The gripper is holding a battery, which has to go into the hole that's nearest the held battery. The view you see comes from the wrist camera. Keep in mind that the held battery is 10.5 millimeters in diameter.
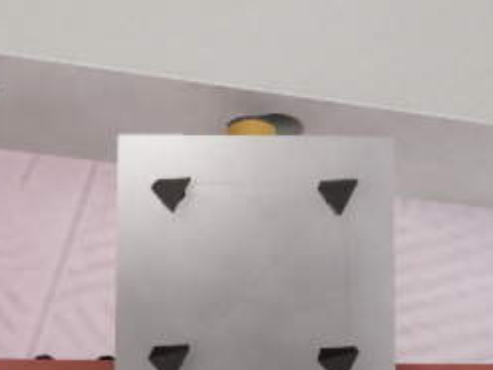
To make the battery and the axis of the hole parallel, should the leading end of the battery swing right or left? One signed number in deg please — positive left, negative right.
1
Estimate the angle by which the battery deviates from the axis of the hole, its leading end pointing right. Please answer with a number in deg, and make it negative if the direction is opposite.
1
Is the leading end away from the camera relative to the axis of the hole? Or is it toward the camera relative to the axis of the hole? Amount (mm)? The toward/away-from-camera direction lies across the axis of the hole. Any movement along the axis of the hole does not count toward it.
Toward, 10 mm
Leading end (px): [250, 126]
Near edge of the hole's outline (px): [273, 113]
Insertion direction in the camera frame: [-0.01, -0.82, 0.57]
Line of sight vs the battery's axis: 62°
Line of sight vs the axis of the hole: 59°
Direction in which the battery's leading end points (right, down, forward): [0.00, -0.85, 0.53]
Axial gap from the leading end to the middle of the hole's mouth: 5 mm
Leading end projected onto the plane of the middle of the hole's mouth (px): [250, 107]
